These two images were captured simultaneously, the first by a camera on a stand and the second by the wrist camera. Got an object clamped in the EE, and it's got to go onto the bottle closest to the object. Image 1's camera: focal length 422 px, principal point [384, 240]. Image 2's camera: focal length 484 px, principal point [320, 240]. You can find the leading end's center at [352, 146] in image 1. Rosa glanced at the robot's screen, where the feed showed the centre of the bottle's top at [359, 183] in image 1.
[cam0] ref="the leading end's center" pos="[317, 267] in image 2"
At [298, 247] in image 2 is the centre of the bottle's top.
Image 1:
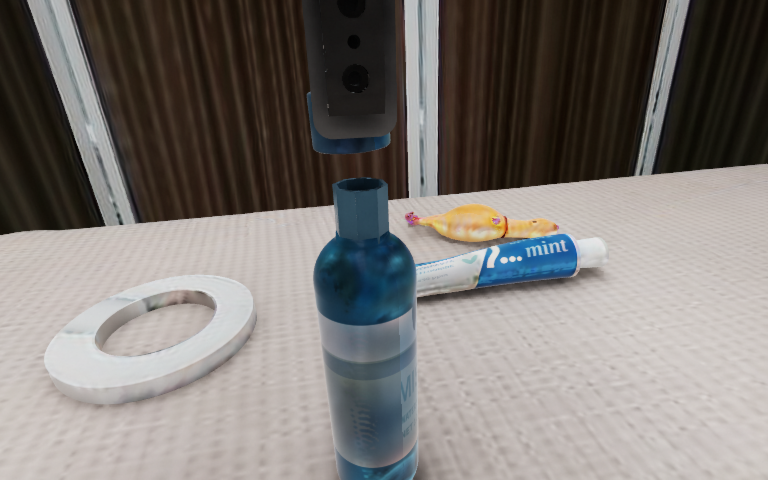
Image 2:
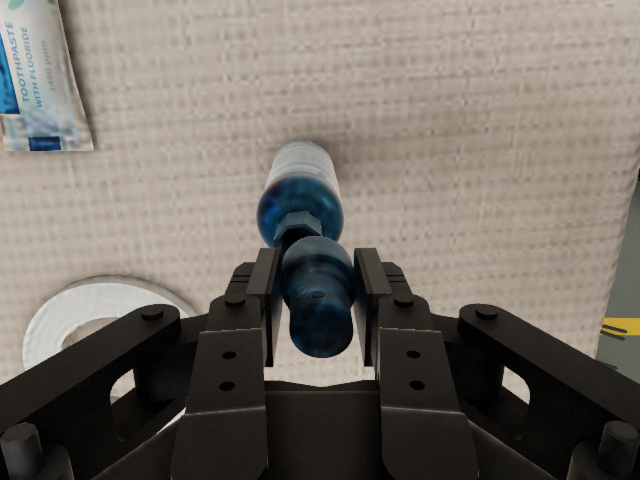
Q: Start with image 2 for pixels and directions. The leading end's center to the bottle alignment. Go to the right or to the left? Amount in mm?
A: Left, 7 mm
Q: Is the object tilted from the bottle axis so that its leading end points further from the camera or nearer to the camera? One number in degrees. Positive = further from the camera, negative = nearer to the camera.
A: -1
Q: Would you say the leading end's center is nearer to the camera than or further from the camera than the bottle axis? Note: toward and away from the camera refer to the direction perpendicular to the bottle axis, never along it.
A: Further
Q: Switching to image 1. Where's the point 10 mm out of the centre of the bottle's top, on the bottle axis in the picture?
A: [357, 154]
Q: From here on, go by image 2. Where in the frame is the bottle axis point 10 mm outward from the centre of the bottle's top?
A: [297, 257]
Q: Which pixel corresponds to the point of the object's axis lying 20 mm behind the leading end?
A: [317, 293]
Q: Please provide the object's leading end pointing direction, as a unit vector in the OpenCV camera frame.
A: [-0.01, -0.35, 0.93]
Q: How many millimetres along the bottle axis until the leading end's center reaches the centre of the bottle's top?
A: 14 mm
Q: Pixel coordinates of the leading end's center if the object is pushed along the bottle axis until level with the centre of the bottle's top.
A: [317, 252]
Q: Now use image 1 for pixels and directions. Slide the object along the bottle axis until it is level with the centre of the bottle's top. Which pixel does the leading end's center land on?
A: [355, 190]
